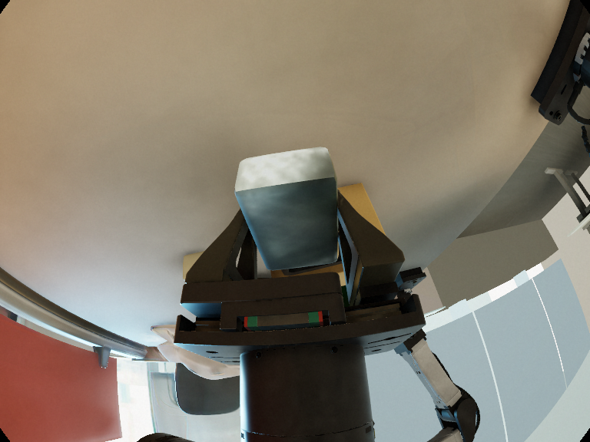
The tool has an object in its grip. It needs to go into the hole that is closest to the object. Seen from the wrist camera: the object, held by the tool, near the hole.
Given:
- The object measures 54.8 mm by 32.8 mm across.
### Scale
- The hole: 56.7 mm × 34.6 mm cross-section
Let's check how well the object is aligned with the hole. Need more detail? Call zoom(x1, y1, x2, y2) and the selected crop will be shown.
zoom(200, 140, 400, 340)
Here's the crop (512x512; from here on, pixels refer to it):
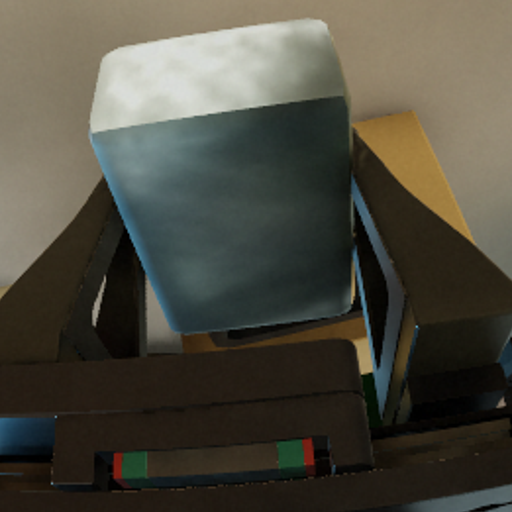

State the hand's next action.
Swing the object's back end 8.1° closer to the camera, pivoting on its leading end. Twist it 6.5° counterclockwise, as seen from its back end. Shift the object 12.1 mm right and 9.6 mm farther from the camera. Then slide it straight in.

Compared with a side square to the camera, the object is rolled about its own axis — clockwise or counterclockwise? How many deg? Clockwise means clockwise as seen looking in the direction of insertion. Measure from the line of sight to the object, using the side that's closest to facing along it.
clockwise, 5.6°
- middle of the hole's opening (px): [295, 277]
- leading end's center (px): [258, 286]
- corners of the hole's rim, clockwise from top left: [205, 253], [362, 216], [391, 302], [222, 343]
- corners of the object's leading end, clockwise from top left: [175, 257], [336, 236], [351, 316], [174, 338]
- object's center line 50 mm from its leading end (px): [234, 170]
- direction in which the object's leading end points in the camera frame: [0.14, 0.66, 0.74]
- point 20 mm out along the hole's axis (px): [291, 247]
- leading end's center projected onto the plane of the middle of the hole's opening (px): [264, 309]
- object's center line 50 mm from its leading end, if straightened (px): [235, 192]
